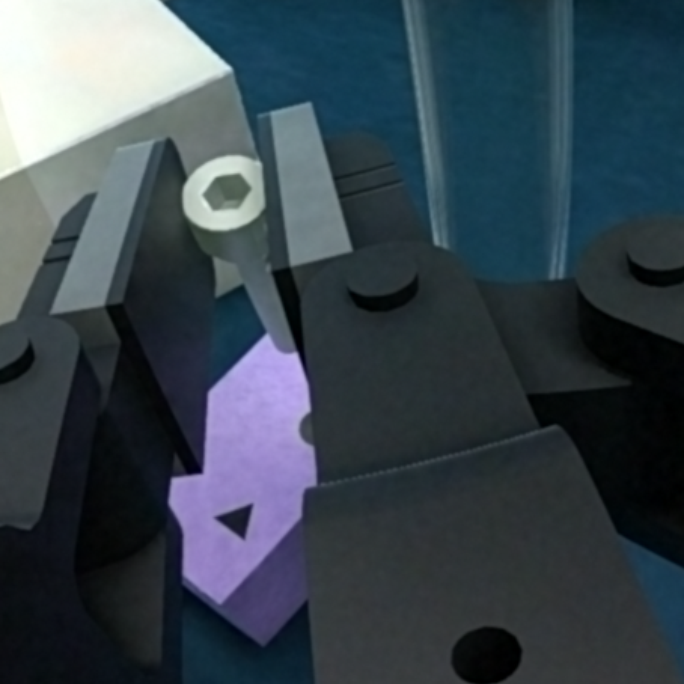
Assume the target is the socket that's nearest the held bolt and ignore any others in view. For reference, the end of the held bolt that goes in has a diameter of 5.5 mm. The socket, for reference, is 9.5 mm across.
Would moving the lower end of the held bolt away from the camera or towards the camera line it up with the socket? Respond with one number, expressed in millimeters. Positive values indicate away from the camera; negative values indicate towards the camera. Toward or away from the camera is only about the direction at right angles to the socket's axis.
2
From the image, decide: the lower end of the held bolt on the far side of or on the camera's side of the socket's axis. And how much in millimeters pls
2 mm to the camera's side
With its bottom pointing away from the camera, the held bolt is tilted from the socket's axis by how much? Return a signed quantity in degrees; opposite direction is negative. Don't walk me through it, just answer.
12
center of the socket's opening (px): [322, 426]
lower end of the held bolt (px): [290, 340]
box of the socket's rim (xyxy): [298, 407, 346, 446]
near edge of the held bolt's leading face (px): [295, 354]
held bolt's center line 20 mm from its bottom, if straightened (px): [261, 259]
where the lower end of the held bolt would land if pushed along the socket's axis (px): [324, 435]
